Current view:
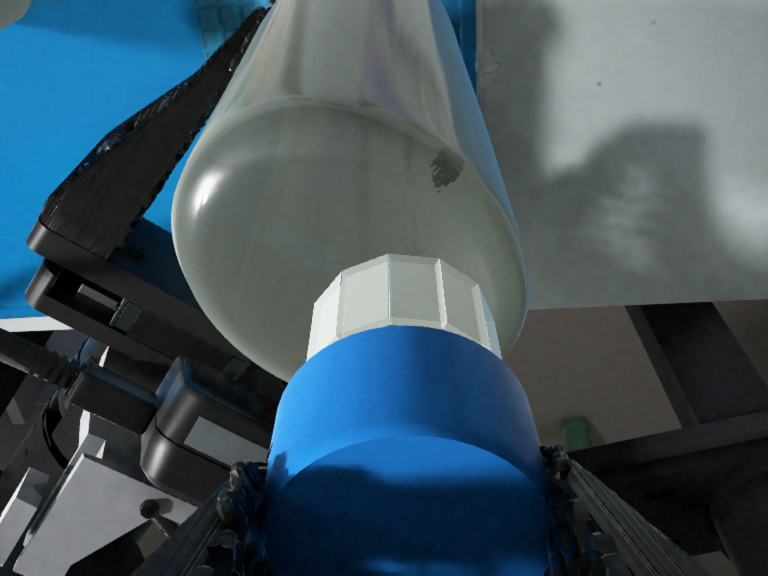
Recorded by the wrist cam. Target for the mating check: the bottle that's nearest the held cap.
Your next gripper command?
Swing the held cap's tail end 5° away from the camera, pivoting on its leading end. Then push it straight on.
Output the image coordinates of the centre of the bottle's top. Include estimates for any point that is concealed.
(404, 400)
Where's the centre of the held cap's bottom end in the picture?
(403, 434)
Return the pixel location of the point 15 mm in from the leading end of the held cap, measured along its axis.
(407, 509)
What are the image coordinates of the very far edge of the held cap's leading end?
(406, 525)
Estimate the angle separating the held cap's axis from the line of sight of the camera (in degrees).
40
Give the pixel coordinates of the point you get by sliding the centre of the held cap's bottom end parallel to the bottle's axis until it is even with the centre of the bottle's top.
(402, 400)
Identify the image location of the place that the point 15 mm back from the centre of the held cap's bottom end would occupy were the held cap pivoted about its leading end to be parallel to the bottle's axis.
(406, 516)
